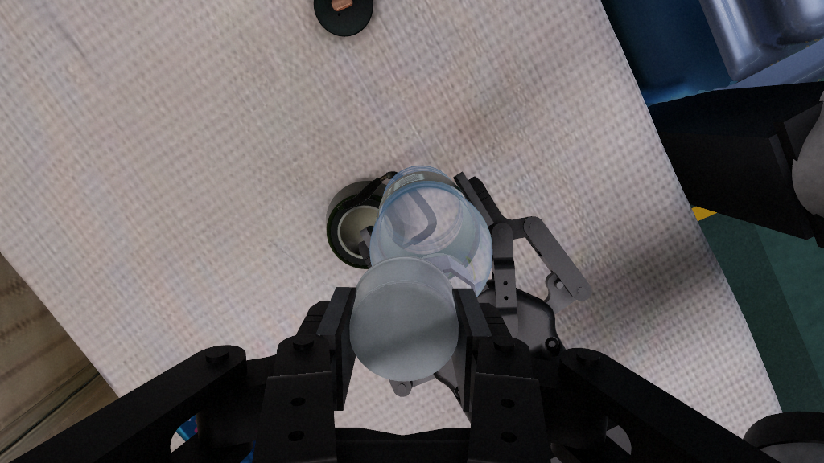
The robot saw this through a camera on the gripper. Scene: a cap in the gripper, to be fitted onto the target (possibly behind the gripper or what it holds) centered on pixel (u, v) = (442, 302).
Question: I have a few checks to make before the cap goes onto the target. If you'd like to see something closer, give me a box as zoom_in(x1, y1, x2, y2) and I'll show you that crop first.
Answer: zoom_in(280, 180, 510, 410)
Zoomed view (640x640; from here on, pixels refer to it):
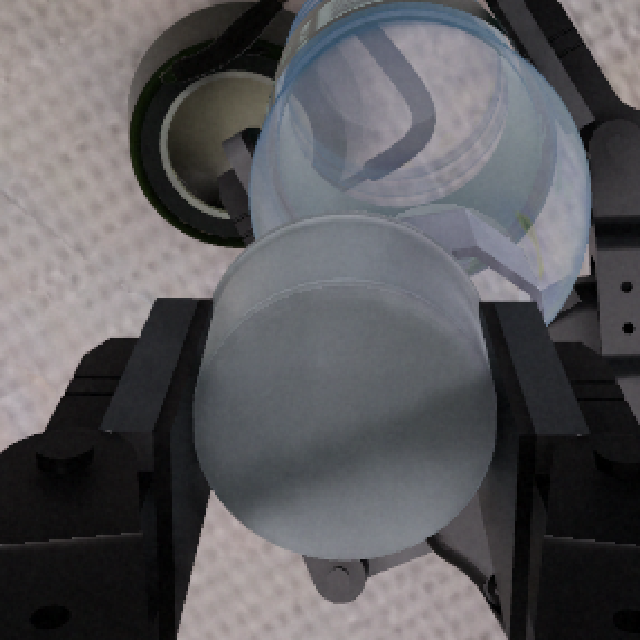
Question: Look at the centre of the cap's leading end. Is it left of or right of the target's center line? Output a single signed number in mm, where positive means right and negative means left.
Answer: -13.2
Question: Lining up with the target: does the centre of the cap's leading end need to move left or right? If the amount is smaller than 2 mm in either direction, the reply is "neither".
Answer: right
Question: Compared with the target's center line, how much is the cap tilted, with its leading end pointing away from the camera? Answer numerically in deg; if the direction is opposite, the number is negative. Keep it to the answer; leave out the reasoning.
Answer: -0.6
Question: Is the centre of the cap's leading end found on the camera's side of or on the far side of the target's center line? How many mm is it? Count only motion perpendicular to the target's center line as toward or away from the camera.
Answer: 7.7 mm to the camera's side
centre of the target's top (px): (451, 342)
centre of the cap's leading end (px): (345, 345)
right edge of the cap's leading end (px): (488, 330)
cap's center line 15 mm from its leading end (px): (345, 400)
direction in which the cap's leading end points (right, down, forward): [-0.01, -0.25, 0.97]
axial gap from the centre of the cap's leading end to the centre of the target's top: 15.9 mm
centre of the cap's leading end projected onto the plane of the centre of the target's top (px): (345, 298)
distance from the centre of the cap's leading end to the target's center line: 15.3 mm
